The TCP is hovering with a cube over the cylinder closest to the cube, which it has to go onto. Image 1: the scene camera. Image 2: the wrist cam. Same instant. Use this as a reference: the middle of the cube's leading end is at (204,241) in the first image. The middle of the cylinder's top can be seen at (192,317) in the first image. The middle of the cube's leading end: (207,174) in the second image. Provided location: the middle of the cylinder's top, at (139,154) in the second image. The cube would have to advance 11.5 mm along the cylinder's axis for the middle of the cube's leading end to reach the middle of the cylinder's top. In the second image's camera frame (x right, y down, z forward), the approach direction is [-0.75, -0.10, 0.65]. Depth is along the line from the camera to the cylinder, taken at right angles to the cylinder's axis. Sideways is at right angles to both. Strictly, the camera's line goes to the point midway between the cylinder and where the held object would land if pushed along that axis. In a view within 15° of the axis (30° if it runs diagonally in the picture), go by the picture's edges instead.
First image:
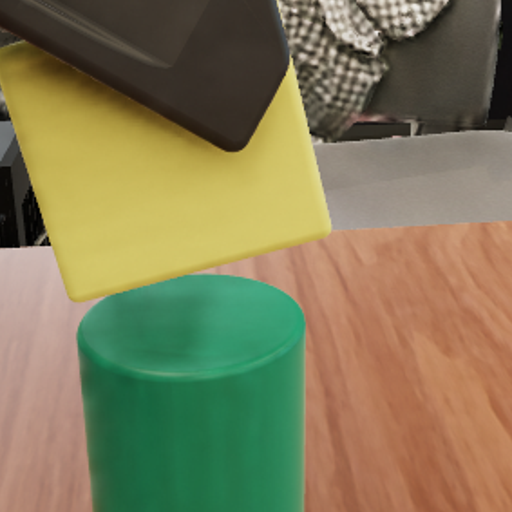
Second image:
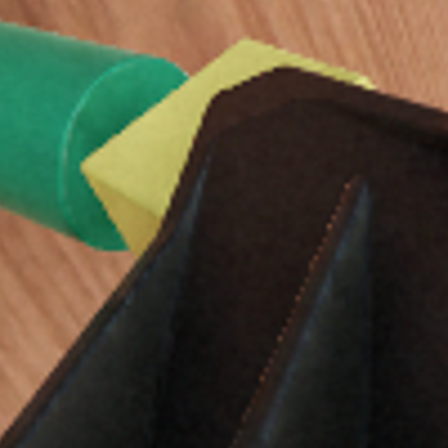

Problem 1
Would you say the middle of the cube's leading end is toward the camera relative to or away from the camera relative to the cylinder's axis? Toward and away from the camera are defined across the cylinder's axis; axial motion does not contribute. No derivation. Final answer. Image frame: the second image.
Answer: Away
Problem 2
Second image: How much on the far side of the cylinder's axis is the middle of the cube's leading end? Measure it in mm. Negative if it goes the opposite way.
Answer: +2.8
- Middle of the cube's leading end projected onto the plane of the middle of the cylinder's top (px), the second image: (152,156)
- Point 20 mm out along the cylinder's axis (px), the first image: (185,171)
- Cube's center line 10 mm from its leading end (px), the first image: (182,164)
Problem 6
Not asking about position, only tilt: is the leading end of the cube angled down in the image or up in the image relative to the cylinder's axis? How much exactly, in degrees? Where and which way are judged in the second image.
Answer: Up, 6°
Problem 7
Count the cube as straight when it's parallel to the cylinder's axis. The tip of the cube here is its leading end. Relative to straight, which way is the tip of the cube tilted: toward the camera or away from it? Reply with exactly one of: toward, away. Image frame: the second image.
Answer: away
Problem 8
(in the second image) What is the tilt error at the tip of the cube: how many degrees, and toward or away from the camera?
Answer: 15° away from the camera
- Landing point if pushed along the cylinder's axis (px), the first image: (207,324)
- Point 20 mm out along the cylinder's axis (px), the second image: (238,187)
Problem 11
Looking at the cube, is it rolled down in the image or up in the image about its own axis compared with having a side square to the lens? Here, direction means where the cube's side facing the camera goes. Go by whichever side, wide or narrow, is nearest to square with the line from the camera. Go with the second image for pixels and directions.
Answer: Up
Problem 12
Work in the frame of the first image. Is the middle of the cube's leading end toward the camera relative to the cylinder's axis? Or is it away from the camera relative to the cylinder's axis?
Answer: Toward
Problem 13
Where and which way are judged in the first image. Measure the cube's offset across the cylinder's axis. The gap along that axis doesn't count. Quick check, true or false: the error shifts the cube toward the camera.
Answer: True
